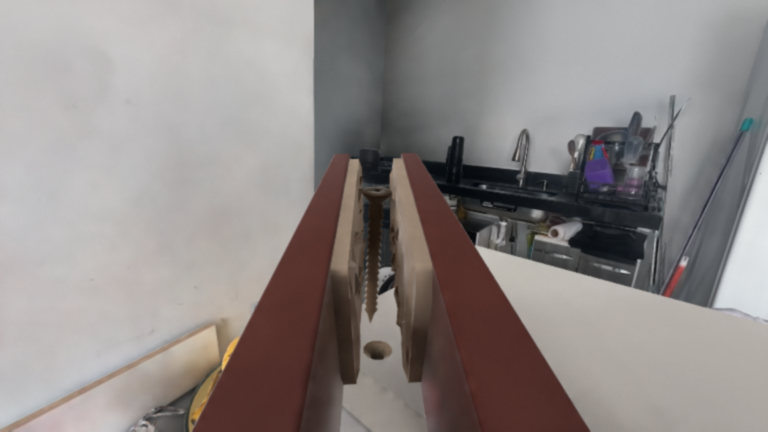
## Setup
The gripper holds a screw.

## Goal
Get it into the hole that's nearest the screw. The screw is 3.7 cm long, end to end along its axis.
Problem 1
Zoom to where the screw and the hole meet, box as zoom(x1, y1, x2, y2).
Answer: zoom(290, 230, 460, 400)
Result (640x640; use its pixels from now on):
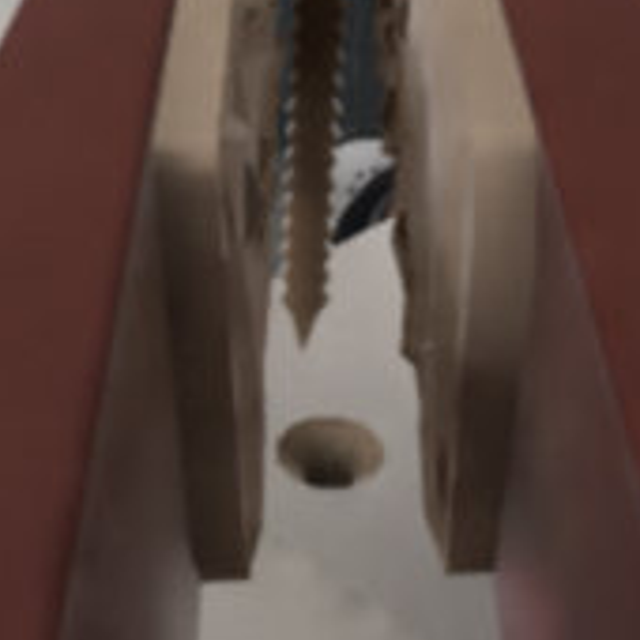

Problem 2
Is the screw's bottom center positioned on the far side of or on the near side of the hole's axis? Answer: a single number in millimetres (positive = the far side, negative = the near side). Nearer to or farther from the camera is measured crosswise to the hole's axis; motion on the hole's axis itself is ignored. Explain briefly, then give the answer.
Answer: Bottom at (302, 352), hole at (330, 451)
Gap along the axis ≈ 6.6 mm
Pushed straight in, it lands at (298, 433)
Its miss has a component of 15.7 px to the far side
Scale that way ≈ 9.34 px/mm
Offset = 15.7 / 9.34 = 1.7 mm
Answer: 1.7

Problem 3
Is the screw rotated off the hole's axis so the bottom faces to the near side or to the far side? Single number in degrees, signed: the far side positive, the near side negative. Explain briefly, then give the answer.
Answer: Bottom at (302, 352)
20 mm back along its center line: (314, 99)
If it were straight, that would be at (314, 86)
The difference has a component of 10.8 px to the near side
At about 5.59 px/mm, that's 10.8 / 5.59 = 1.9 mm
Its top leans asin(1.9 / 20) = 5° that way, so its bottom points to the far side
Answer: 5
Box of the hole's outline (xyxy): [284, 421, 376, 483]
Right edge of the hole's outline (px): (376, 453)
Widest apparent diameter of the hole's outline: 92 px
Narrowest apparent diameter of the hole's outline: 61 px
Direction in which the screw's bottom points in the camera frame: [-0.06, 0.94, 0.33]
